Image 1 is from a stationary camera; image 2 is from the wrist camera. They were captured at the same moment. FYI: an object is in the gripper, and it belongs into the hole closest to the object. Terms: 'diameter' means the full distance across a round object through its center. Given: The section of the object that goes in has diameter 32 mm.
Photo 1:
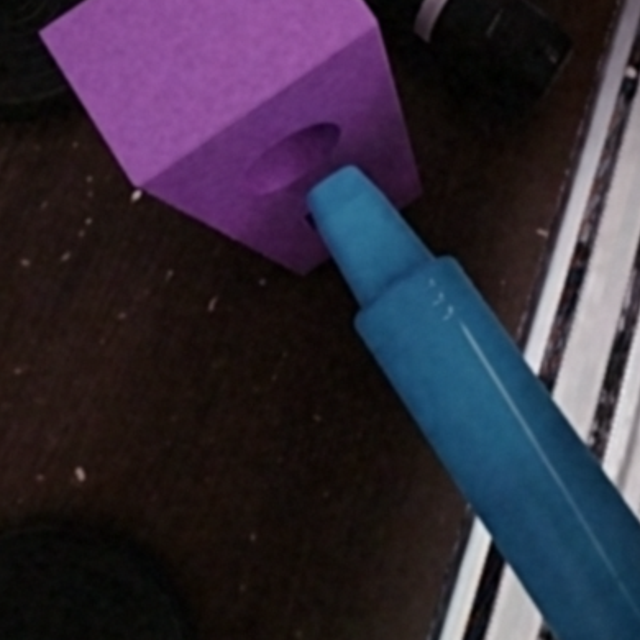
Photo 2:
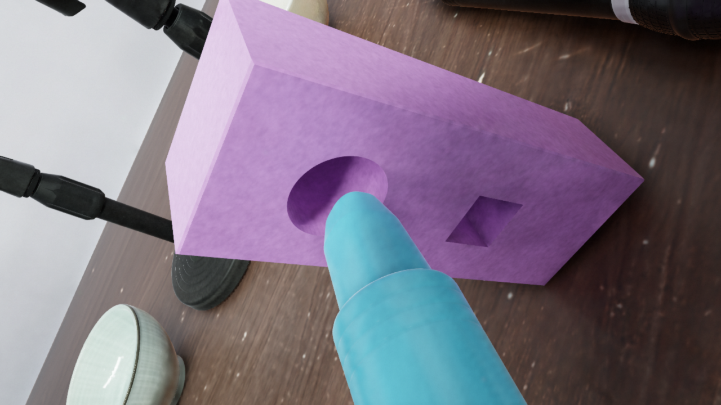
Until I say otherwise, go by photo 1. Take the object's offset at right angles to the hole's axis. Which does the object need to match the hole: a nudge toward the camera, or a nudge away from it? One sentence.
It needs a nudge away from the camera.

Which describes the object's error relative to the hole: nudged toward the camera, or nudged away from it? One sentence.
It's nudged toward the camera.

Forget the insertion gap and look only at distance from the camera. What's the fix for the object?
Move it away from the camera.

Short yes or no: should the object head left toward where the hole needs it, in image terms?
Yes

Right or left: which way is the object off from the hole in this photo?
It's off to the right.
